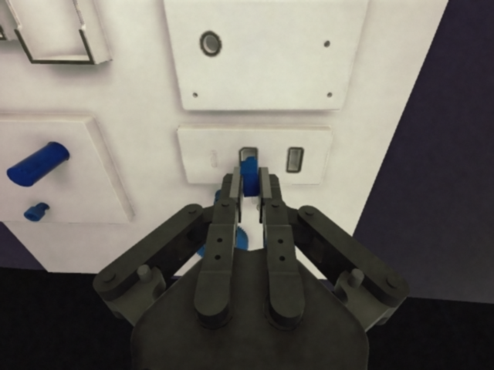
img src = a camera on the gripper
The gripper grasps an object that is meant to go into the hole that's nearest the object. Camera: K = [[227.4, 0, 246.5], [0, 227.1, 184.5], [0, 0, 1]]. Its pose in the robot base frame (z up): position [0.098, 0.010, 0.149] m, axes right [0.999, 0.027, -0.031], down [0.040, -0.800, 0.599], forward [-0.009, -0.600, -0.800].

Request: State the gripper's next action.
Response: Turn the object 7° clockwise, as seen from its tail end. Move the object 2.5 mm left and 2.1 mm to the near side. Then push it straight in.
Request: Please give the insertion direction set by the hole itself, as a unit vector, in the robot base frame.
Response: [0.00, 0.00, -1.00]
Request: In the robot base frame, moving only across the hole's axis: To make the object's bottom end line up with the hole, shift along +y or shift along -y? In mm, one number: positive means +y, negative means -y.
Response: 2.1
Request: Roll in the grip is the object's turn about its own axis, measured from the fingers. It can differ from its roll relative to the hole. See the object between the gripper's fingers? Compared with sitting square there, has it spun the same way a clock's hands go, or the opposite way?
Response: It has spun the opposite way to a clock's hands, by 7°.
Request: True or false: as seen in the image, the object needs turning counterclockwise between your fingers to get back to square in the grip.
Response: False
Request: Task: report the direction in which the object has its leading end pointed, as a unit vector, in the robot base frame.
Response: [0.01, 0.01, -1.00]
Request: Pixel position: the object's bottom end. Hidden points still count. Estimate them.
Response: (251, 165)
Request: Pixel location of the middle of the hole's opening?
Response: (248, 160)
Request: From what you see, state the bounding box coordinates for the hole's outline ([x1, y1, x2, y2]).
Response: [241, 149, 255, 170]
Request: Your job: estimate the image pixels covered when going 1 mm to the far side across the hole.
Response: 1.1
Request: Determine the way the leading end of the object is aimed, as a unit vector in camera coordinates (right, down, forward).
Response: [0.04, -0.61, 0.79]
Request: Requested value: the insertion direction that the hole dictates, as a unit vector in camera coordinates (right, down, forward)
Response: [0.03, -0.60, 0.80]
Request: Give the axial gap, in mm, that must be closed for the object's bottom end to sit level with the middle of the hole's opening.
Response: 4.8 mm
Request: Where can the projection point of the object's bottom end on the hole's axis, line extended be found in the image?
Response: (248, 163)
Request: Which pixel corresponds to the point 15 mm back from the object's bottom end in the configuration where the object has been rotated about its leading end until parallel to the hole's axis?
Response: (250, 176)
